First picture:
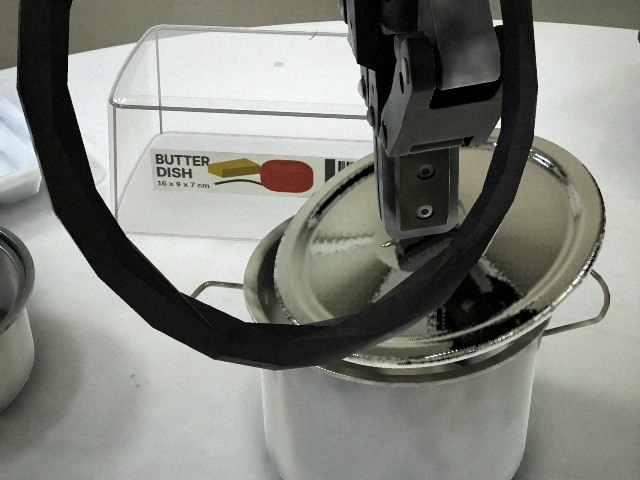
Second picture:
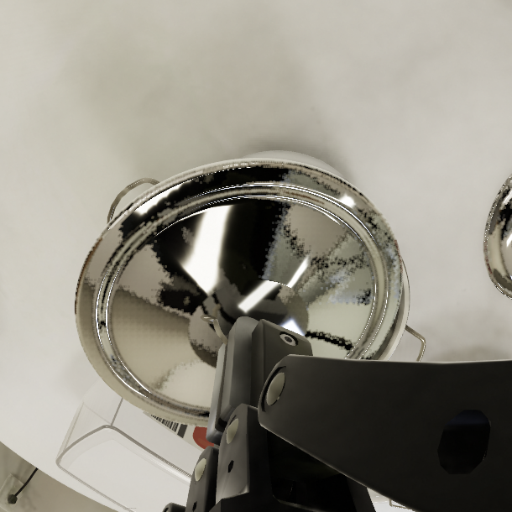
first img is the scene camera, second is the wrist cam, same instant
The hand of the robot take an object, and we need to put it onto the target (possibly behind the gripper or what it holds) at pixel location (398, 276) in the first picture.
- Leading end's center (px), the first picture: [434, 238]
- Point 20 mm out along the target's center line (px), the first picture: [400, 224]
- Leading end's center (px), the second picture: [247, 322]
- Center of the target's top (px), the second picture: [270, 316]
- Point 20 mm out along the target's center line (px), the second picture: [266, 352]
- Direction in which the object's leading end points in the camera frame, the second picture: [-0.19, -0.39, 0.90]
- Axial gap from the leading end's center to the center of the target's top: 17.2 mm
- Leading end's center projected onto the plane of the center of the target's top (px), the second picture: [253, 293]
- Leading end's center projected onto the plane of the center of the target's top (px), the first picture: [431, 283]

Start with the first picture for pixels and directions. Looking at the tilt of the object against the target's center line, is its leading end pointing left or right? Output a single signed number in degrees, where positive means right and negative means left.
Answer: +16

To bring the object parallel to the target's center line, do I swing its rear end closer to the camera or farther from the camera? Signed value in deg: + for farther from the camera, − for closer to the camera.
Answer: +7

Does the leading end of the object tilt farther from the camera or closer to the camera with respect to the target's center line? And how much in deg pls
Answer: Farther, 7°

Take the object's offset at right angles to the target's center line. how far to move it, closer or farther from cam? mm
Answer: farther, 2.9 mm

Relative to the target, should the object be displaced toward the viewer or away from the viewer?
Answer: Away from the viewer

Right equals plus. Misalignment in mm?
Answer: 10.4 mm

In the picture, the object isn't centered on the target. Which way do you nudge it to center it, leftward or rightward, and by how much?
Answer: Leftward, 10.4 mm
